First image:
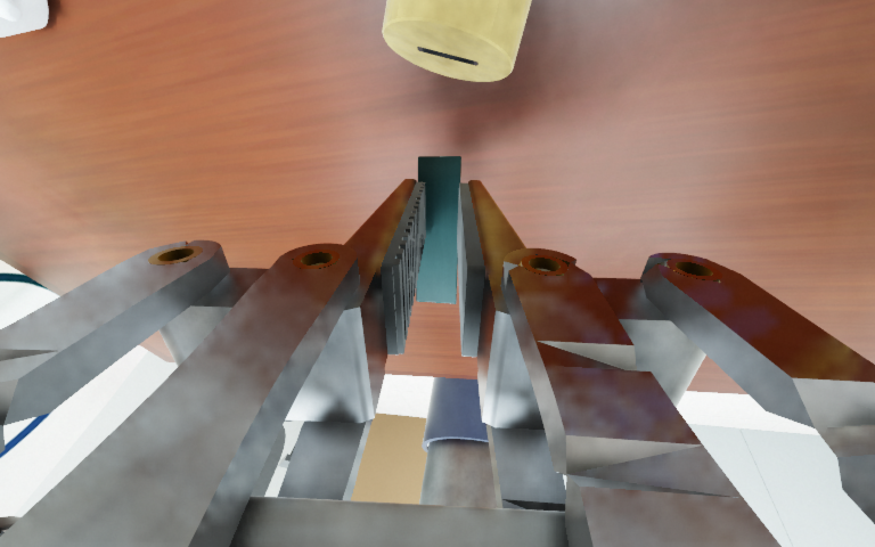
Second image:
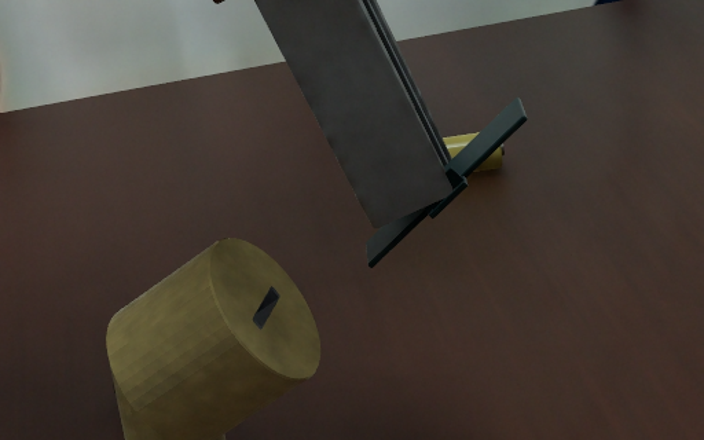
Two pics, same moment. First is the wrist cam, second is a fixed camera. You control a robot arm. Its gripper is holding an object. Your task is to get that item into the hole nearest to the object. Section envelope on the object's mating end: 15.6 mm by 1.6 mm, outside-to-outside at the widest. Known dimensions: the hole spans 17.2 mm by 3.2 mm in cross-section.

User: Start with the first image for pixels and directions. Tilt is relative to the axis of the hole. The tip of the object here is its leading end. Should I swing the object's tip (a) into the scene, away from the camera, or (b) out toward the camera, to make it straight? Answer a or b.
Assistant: b

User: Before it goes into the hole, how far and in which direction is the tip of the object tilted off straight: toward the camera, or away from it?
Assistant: 8° away from the camera

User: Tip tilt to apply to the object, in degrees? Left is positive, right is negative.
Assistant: -12°

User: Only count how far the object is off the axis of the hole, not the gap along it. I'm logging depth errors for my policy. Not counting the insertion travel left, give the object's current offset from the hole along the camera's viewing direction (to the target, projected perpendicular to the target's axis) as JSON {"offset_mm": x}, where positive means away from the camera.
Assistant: {"offset_mm": 4.3}

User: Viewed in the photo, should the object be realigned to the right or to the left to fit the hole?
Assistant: Left

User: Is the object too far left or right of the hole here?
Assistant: right

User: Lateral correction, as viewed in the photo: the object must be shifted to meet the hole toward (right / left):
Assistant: Left
